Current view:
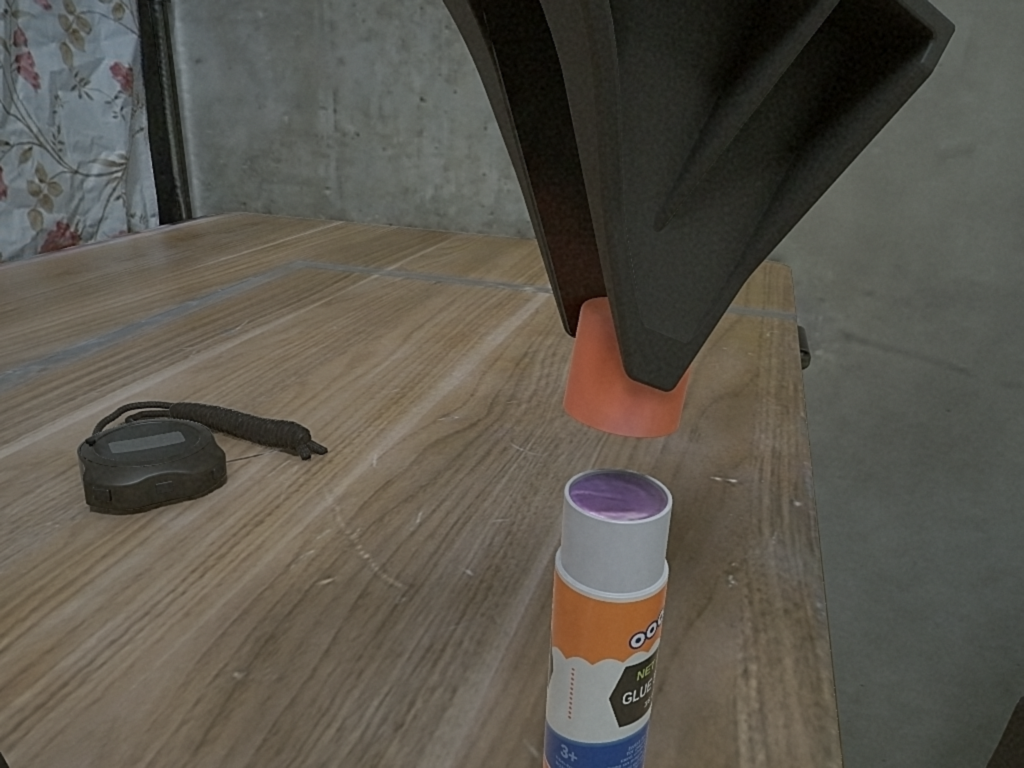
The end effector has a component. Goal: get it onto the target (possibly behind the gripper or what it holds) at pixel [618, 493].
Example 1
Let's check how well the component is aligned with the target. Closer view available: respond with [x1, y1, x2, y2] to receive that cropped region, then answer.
[510, 360, 770, 620]
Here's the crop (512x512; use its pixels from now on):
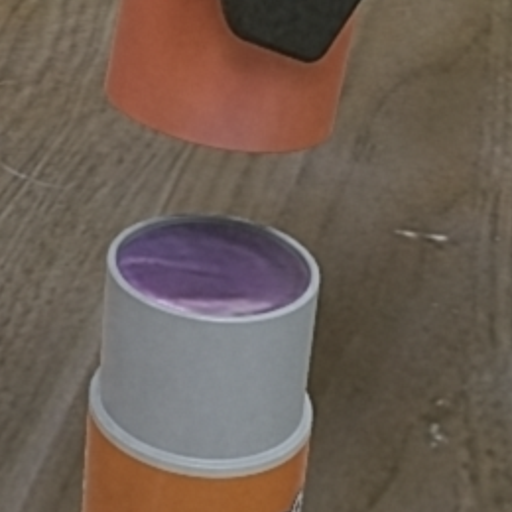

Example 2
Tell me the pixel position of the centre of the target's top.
[212, 262]

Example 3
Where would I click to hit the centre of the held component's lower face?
[217, 105]

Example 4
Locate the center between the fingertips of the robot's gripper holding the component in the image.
[207, 3]

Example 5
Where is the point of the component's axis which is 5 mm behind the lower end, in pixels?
[225, 66]

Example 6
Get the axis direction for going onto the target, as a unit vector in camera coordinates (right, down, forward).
[-0.03, 0.93, 0.38]

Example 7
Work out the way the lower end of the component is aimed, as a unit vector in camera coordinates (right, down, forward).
[-0.13, 0.93, 0.34]

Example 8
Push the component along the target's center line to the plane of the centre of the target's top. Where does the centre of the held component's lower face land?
[207, 221]

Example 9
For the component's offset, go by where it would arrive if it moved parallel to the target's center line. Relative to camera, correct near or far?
Near

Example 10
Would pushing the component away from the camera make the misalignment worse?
Yes

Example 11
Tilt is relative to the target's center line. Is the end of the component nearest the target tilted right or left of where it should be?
left

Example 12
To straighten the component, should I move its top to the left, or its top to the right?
Top to the left

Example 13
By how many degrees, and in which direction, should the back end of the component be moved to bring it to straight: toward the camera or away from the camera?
3.3°, toward the camera

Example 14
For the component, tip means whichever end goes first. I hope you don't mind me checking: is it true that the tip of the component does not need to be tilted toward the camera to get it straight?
Yes
